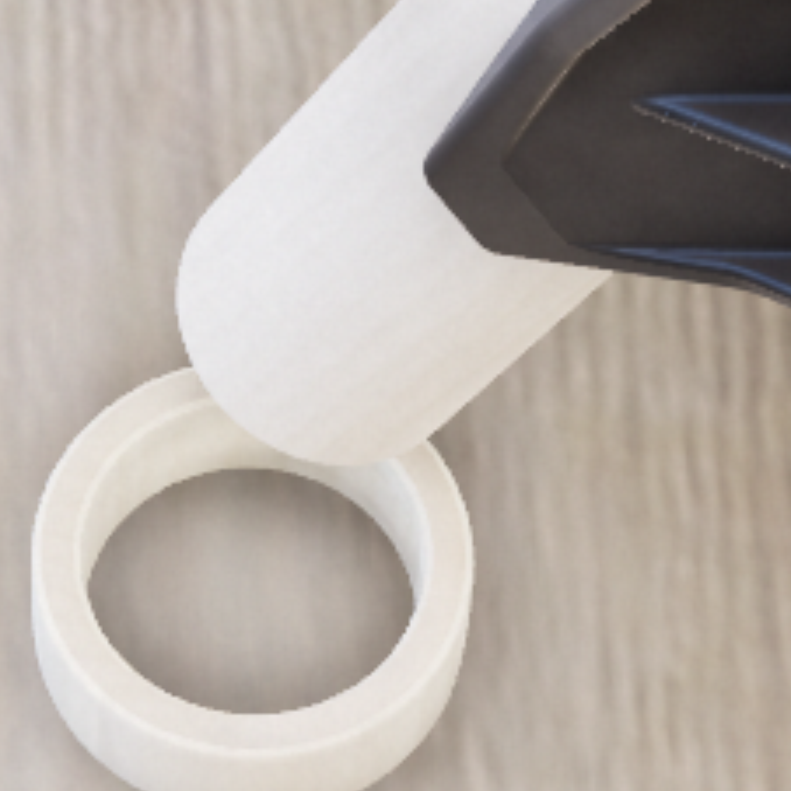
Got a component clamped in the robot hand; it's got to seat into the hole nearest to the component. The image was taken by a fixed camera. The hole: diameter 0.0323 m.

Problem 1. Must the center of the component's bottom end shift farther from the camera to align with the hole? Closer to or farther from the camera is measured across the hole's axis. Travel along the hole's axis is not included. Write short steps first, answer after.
Leading end at x=325, y=316, hole at x=252, y=552
Gap along the axis ≈ 13.8 mm
Pushed straight in, it lands at x=320, y=383
Its miss has a component of 172.4 px farther from the camera
Scale that way ≈ 9.33 px/mm
Offset = 172.4 / 9.33 = 18.5 mm
=> No
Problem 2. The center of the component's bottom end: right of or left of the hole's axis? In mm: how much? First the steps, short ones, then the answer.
Leading end at x=325, y=316, hole at x=252, y=552
Gap along the axis ≈ 13.8 mm
Pushed straight in, it lands at x=320, y=383
Its miss has a component of 56.7 px right
Scale that way ≈ 10.43 px/mm
Offset = 56.7 / 10.43 = 5.4 mm
=> 5.4 mm right
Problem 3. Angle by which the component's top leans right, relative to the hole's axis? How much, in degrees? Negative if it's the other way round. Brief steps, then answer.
Leading end at x=325, y=316
20 mm back along its center line: x=405, y=238
If it were straight, that would be at x=333, y=212
The difference has a component of 73.9 px right
At about 10.98 px/mm, that's 73.9 / 10.98 = 6.7 mm
Its top leans asin(6.7 / 20) = 20° that way, so its leading end points left
=> 20
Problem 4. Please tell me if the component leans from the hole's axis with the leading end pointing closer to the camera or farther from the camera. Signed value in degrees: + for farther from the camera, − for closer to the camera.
5
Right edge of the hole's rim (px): x=429, y=562
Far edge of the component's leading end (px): x=338, y=173
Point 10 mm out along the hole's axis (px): x=255, y=505
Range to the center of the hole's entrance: 48.5 cm
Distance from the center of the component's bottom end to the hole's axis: 19.3 mm
